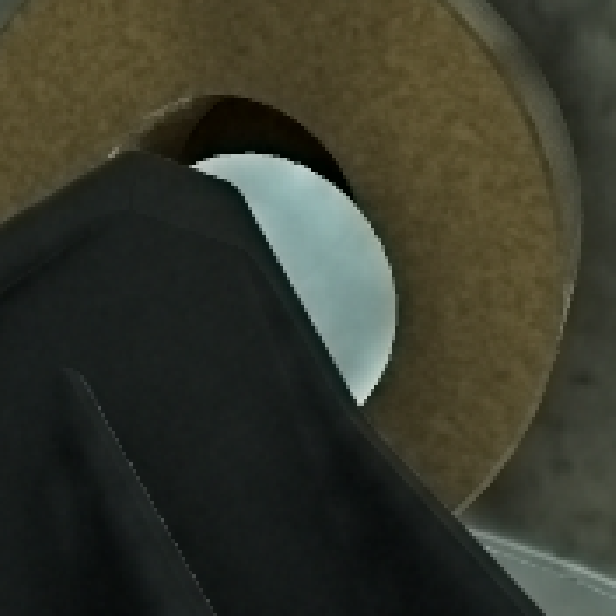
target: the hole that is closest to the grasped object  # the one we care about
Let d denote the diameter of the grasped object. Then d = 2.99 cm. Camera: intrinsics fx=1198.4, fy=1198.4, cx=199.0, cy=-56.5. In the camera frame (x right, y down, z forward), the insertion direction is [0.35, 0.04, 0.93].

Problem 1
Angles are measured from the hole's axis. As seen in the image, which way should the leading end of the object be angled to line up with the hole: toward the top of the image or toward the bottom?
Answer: bottom
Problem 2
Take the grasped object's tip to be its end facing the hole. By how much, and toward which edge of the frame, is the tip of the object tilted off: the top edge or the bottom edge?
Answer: 8° toward the top edge
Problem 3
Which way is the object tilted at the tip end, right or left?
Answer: Right
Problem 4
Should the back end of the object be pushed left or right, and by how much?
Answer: Right, 5°
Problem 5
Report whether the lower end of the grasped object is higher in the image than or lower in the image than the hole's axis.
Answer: Lower
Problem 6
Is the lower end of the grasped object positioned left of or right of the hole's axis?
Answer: Right
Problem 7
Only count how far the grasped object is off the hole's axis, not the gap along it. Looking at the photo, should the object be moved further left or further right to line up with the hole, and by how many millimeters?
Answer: Further left, 8.7 mm
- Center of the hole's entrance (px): (220, 241)
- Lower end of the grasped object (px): (268, 282)
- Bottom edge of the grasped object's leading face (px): (276, 413)
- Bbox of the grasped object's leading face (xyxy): [147, 149, 400, 414]
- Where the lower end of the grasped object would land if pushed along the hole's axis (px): (292, 264)
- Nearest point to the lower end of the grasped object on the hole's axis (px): (192, 257)
